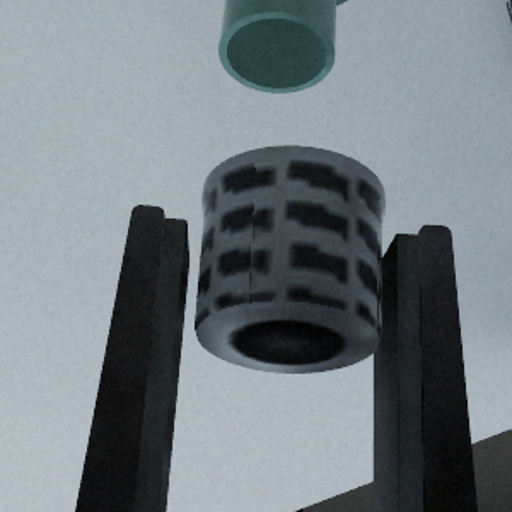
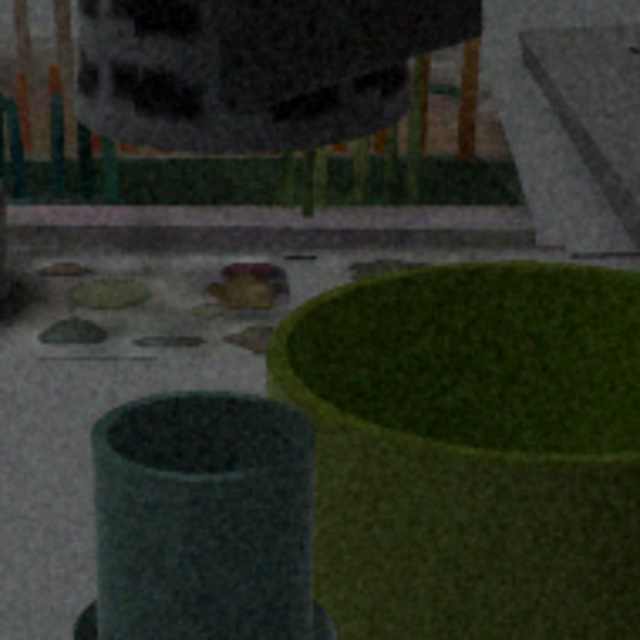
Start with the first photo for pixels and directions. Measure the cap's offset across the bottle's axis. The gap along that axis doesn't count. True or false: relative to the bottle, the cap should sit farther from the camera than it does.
True

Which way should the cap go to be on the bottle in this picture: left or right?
left

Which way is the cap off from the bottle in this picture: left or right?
right

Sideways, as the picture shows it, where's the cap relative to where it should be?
Too far right
